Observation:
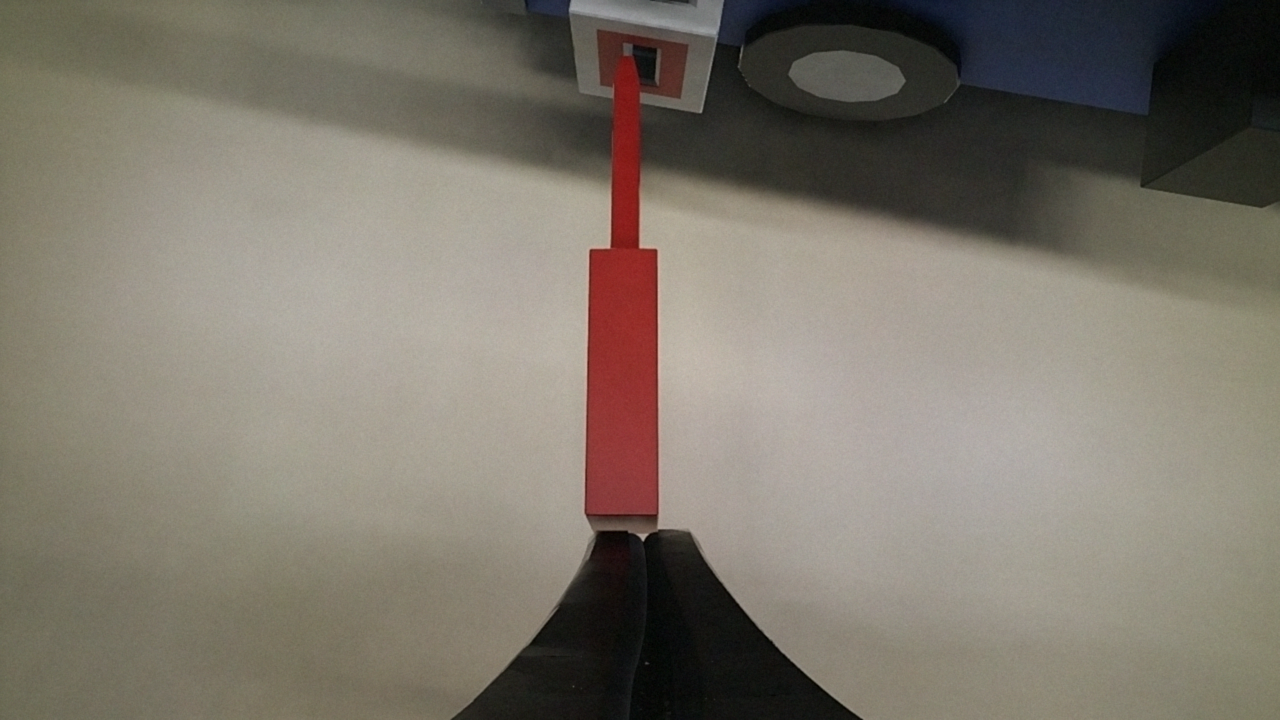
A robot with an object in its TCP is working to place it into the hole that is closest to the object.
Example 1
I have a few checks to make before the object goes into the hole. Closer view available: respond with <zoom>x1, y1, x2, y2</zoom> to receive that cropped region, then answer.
<zoom>480, 0, 830, 350</zoom>
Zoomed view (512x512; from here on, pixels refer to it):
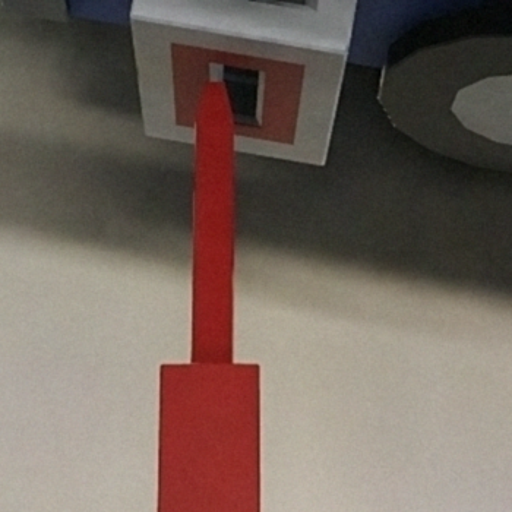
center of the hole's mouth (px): (236, 95)
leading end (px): (215, 96)
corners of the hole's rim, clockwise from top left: (214, 65), (261, 73), (256, 123), (213, 115)
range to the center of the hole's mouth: 16.1 cm
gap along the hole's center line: 2.0 mm
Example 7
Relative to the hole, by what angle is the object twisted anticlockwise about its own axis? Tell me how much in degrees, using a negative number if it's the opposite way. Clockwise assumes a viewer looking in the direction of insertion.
3
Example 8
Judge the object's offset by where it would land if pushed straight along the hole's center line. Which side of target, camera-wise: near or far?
Near.
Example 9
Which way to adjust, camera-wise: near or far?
Far.
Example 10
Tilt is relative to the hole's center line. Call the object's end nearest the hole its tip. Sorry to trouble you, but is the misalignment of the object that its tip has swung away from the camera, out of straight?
Yes
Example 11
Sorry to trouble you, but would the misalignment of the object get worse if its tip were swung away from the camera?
Yes
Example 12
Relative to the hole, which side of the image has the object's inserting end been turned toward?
Left
